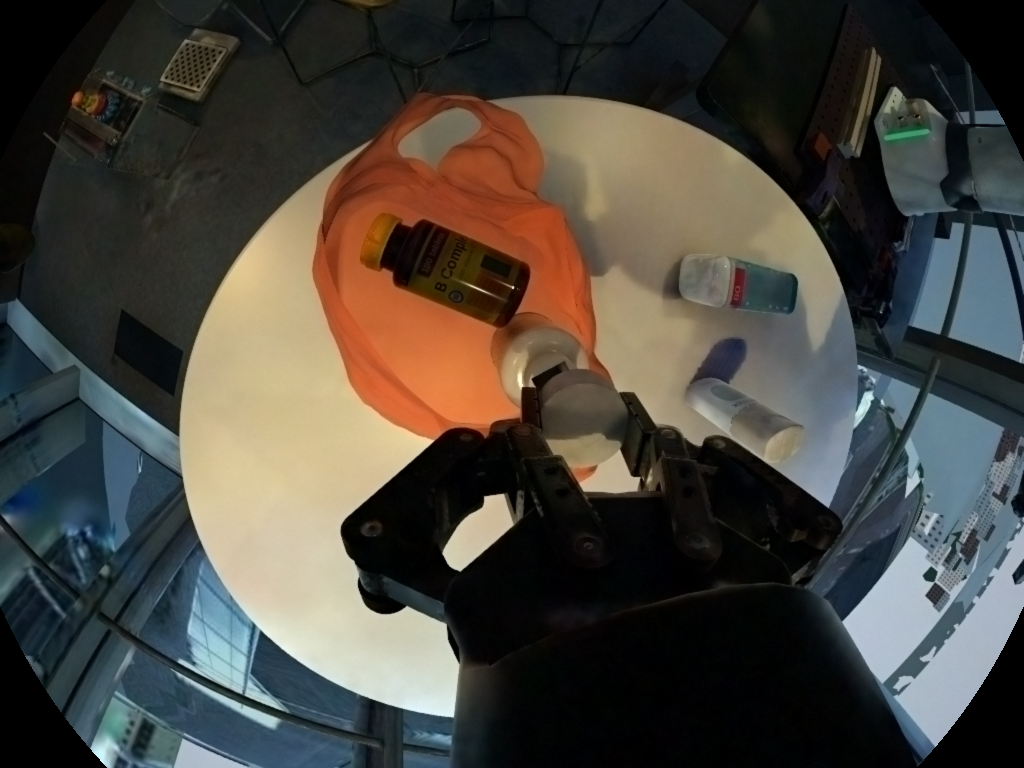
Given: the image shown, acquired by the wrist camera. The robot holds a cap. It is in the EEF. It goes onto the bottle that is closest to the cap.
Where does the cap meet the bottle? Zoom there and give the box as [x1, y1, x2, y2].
[470, 310, 620, 460]
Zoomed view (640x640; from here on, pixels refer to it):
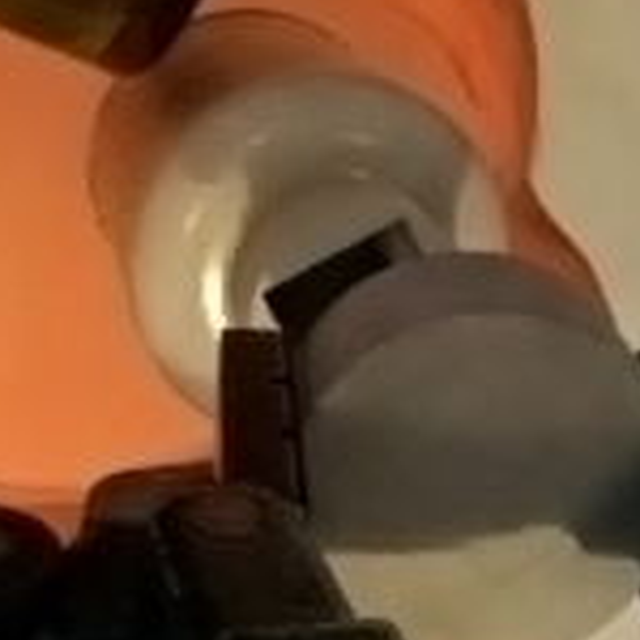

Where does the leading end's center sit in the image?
[458, 420]

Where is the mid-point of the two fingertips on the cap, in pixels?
[454, 422]

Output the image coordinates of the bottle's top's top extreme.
[370, 205]

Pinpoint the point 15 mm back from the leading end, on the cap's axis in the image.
[478, 487]

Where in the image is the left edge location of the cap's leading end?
[278, 418]

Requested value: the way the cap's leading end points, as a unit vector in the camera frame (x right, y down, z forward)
[0.02, -0.38, 0.93]

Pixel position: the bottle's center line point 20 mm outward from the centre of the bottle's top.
[408, 376]

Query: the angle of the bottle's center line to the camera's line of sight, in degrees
24 deg

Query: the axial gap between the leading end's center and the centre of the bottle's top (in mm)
43.2 mm

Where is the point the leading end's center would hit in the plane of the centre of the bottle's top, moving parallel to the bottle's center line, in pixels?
[357, 294]

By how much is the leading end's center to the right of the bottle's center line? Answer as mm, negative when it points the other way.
-1.4

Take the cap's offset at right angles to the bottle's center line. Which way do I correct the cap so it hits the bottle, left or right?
right

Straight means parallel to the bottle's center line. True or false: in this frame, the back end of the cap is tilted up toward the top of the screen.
False

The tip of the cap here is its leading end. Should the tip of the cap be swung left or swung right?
It should be swung left.

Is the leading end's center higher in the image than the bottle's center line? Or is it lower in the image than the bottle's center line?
Higher

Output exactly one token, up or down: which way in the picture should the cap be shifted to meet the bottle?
down
